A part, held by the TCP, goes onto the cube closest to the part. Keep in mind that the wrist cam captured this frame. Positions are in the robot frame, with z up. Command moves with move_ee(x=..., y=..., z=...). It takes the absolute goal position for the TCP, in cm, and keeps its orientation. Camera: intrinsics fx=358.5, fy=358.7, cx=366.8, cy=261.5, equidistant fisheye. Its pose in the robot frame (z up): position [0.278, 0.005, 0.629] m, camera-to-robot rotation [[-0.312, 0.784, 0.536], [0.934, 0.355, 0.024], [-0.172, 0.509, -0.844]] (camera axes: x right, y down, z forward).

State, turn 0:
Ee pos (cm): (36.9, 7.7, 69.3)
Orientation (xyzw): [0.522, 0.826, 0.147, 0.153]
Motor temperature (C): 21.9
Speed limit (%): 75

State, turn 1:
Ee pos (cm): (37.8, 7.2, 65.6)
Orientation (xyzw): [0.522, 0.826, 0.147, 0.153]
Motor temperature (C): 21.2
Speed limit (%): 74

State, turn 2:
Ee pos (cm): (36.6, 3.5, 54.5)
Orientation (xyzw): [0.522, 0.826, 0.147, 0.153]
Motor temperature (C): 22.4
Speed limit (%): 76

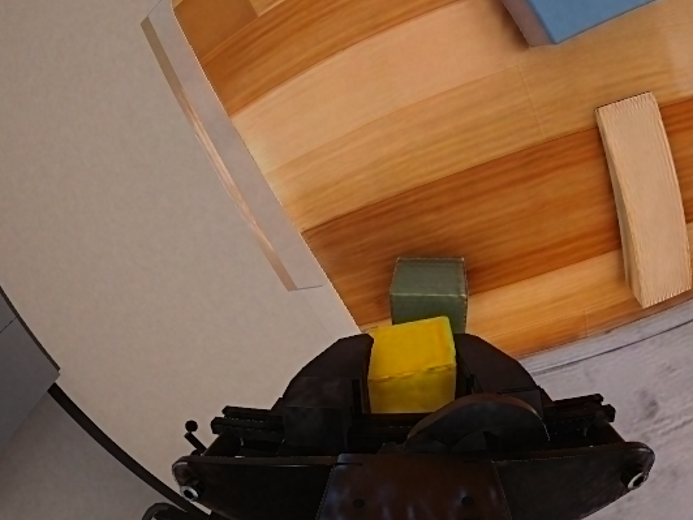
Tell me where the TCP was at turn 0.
(36.9, 7.7, 69.3)
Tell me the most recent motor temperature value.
22.4 C
